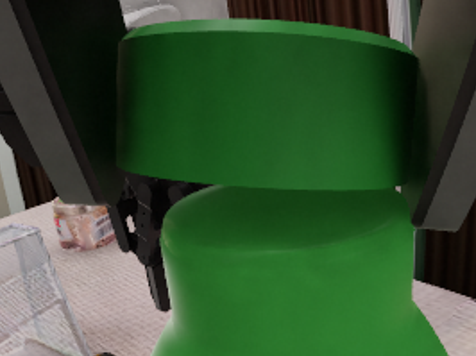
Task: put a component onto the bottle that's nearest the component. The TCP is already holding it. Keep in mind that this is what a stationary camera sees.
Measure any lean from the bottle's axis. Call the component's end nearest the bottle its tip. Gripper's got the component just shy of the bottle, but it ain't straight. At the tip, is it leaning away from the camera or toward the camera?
Toward
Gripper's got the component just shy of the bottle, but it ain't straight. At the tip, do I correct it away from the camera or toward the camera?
Away
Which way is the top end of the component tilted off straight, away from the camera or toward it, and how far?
Away from the camera, 8.1 degrees
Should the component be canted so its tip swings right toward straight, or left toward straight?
Right
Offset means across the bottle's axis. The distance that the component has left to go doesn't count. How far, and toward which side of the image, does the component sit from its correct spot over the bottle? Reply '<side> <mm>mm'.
left 3mm
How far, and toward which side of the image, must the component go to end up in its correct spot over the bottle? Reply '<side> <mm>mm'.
right 3mm
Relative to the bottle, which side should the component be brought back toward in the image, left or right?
Right
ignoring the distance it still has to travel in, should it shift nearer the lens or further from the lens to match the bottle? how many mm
nearer the lens, 5 mm
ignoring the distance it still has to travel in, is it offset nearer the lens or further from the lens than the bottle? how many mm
further from the lens, 5 mm
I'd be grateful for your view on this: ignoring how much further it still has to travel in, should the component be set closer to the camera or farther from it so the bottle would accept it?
closer
